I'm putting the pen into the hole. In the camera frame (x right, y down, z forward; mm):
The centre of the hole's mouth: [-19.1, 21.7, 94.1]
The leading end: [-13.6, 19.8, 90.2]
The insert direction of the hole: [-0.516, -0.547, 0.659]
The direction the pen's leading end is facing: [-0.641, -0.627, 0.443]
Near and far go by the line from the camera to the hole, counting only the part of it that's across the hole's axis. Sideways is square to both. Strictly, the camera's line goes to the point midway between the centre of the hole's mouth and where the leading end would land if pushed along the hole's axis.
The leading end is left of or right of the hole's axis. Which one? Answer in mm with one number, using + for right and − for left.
5

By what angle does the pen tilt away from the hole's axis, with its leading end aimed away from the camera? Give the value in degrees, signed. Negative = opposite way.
-13

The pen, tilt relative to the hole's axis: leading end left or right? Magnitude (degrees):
Left, 7°
